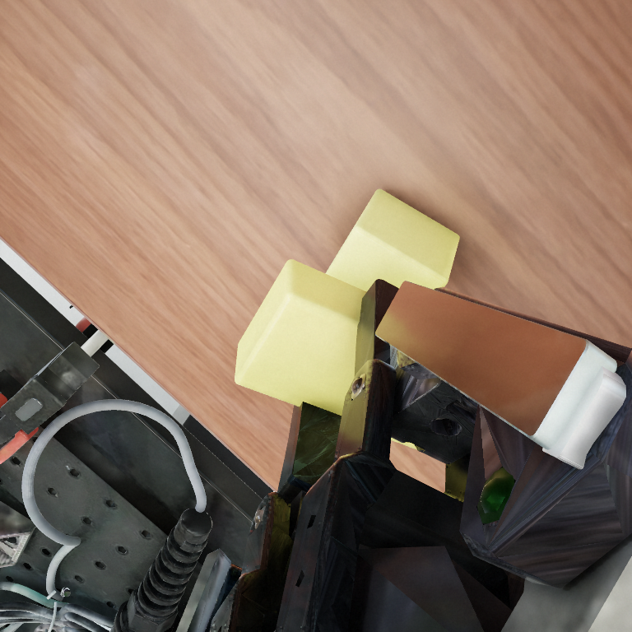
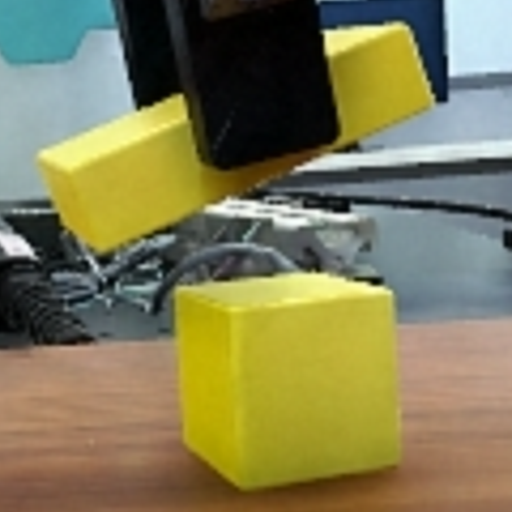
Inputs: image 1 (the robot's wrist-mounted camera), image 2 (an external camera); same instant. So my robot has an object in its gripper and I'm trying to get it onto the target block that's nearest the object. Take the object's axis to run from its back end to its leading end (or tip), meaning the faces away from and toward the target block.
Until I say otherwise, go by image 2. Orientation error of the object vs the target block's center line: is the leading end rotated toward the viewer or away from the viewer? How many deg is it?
Away, 12 degrees
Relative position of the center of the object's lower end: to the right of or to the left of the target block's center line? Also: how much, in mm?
Left, 5.1 mm
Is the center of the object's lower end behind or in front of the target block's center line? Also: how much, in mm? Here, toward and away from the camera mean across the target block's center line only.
Behind, 0.7 mm
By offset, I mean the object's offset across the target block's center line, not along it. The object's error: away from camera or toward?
Away from the camera.
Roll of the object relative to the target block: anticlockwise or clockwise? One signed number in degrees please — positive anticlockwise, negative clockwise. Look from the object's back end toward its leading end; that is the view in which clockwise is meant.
-2
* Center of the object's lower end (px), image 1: (369, 345)
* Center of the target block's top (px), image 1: (375, 292)
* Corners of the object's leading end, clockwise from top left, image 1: (288, 255), (498, 347), (435, 420), (236, 344)
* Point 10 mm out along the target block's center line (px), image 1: (367, 309)
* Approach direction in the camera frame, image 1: [0.28, -0.50, 0.82]
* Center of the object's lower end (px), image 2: (240, 171)
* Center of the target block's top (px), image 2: (277, 286)
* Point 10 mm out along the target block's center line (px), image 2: (274, 229)
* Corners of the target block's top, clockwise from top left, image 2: (169, 286), (318, 270), (399, 287), (227, 307)
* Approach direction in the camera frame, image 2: [0.08, 0.99, 0.11]
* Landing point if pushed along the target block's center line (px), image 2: (247, 287)
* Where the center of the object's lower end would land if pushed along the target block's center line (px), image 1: (385, 306)
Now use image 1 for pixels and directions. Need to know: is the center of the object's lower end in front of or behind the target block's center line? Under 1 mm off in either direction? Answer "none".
Behind
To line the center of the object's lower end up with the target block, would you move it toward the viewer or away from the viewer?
Toward
